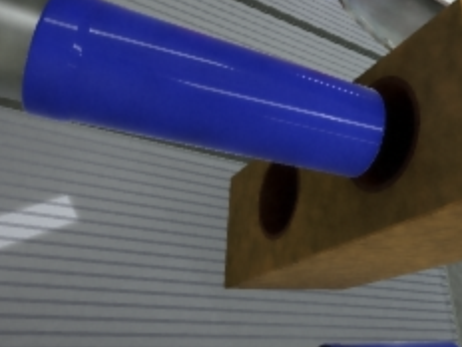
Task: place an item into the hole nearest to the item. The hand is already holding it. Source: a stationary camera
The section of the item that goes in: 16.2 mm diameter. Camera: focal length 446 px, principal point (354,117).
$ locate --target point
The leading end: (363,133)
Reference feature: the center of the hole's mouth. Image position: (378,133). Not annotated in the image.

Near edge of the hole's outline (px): (412,141)
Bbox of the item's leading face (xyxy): [342, 89, 387, 178]
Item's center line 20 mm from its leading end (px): (250,103)
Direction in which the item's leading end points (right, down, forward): [0.88, 0.24, 0.41]
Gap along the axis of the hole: 4.7 mm
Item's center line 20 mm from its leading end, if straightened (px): (256,106)
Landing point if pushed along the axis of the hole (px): (384,138)
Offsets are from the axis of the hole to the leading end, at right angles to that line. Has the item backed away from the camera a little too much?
No
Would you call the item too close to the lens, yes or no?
Yes
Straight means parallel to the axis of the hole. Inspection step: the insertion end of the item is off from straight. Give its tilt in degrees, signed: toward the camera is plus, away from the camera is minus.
9°
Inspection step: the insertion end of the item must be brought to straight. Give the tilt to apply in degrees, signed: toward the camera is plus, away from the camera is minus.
-9°
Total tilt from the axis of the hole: 9°
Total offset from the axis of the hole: 2.2 mm
